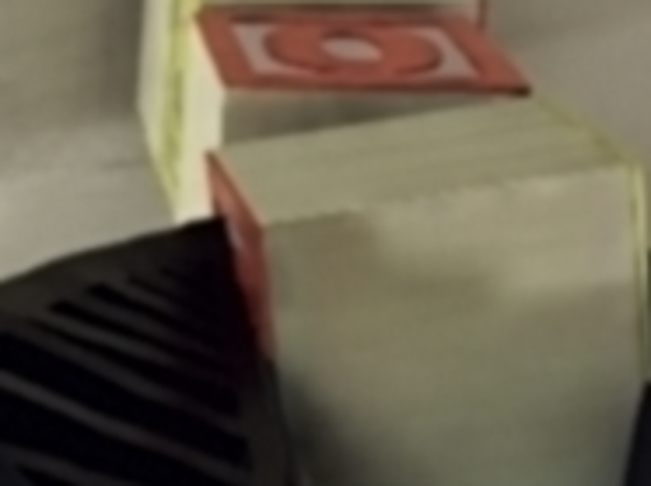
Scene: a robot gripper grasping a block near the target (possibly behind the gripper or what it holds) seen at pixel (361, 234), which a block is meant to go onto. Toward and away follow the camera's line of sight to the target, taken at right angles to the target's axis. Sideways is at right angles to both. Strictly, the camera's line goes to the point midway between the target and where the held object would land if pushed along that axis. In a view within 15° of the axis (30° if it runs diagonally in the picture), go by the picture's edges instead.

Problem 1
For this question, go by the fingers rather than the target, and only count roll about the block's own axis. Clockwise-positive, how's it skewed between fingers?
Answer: -11°

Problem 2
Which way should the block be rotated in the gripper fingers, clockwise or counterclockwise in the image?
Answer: Clockwise

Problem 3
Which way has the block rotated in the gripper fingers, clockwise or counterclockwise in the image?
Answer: Counterclockwise

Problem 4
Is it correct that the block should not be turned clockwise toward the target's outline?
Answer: No

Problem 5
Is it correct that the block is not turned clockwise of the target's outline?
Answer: Yes

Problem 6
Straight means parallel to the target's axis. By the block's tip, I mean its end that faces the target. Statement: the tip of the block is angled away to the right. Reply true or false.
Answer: false

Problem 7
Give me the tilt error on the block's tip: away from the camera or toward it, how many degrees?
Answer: Away from the camera, 4°
